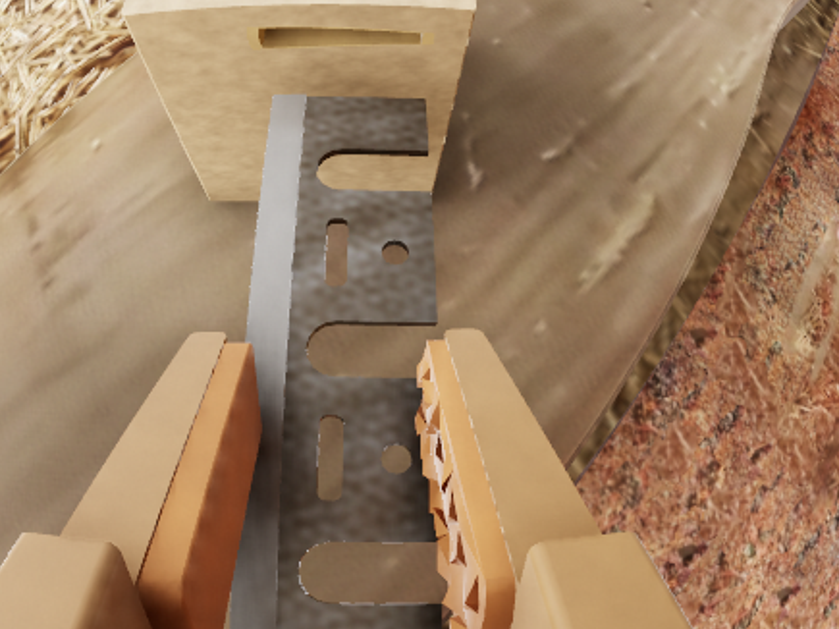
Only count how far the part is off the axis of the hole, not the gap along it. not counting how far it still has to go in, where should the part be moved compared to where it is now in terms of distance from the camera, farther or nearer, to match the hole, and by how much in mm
nearer, 4 mm

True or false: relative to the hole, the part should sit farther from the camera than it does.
False

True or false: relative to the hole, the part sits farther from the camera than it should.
True

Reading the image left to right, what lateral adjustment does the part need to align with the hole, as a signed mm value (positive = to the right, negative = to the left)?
-2 mm

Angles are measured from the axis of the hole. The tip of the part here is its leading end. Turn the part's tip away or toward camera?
toward
